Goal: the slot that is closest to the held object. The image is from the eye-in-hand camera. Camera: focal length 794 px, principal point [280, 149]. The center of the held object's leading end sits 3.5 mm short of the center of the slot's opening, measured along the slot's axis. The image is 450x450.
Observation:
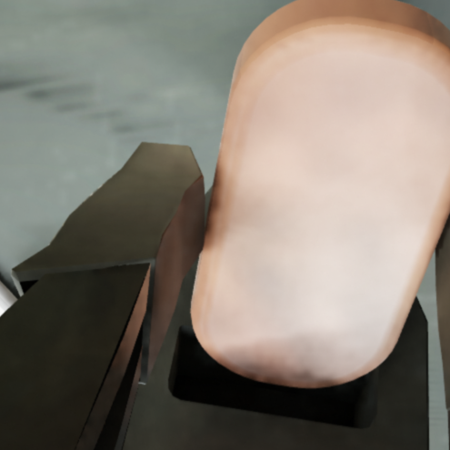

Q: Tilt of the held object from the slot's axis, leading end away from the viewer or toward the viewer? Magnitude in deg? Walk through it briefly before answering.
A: If it were straight, the held object would be seen about 25° from end-on
It's seen about 41° from end-on
Its back end leans 41 - 25 = 16° away from the viewer, so its leading end points toward the viewer
Answer: toward, 16°
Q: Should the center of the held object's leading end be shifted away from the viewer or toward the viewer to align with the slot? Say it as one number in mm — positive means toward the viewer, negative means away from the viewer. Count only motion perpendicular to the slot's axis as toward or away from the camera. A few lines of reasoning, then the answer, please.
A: Leading end at [278, 365], slot at [275, 376]
Gap along the axis ≈ 3.5 mm
Pushed straight in, it lands at [276, 374]
Its miss has a component of 2.4 px away from the viewer
Scale that way ≈ 5.4 px/mm
Offset = 2.4 / 5.4 = 0.4 mm
Answer: 0.4
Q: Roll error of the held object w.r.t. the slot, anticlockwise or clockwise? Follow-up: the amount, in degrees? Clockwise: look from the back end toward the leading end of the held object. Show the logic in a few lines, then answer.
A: Across its leading end, its midline runs from [231, 357] to [326, 373]
Matched to the slot, that would run from [231, 356] to [326, 374]
So it's rolled about 2° anticlockwise
Answer: anticlockwise, 2°
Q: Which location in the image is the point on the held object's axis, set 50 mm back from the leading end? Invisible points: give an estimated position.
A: [348, 125]
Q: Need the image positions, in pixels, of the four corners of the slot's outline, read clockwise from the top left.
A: [179, 324], [379, 357], [376, 431], [164, 397]
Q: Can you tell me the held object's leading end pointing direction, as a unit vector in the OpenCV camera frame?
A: [-0.19, 0.81, 0.56]
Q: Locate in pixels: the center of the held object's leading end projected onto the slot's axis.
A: [278, 367]
